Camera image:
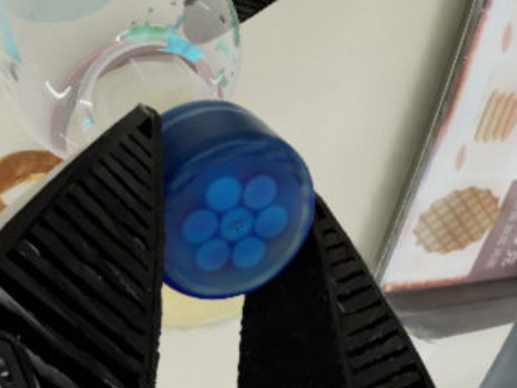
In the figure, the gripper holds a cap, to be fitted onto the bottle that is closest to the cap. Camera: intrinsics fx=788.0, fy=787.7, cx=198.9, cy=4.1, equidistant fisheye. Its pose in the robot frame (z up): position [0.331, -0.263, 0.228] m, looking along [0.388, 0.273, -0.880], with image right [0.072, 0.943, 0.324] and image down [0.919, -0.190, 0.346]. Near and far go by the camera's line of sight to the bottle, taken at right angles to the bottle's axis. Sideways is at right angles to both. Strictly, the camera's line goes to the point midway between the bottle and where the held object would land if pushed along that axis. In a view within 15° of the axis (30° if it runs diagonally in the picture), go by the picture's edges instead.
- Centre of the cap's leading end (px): (196, 181)
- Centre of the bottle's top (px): (168, 133)
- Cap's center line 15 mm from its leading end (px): (232, 219)
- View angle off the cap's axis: 34°
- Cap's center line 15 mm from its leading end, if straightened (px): (227, 230)
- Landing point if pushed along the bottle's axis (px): (156, 115)
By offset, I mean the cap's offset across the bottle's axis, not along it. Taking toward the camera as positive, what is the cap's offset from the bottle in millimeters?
5.4 mm
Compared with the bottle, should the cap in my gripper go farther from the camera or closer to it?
It should go farther from the camera.
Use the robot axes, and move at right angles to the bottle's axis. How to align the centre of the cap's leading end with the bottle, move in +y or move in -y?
+y
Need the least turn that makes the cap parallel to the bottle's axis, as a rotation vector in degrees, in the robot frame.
[4, 7, 0]
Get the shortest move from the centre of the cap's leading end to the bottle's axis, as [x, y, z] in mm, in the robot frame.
[5.0, 1.9, 0.0]
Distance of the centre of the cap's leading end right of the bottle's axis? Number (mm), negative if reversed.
0.0
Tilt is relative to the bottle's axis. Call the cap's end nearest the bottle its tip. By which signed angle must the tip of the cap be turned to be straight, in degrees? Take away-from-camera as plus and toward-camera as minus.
-5°
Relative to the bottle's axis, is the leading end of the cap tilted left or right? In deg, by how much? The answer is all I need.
Left, 6°
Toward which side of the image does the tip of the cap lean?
Left
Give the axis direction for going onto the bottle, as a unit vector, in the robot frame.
[0.00, 0.00, -1.00]
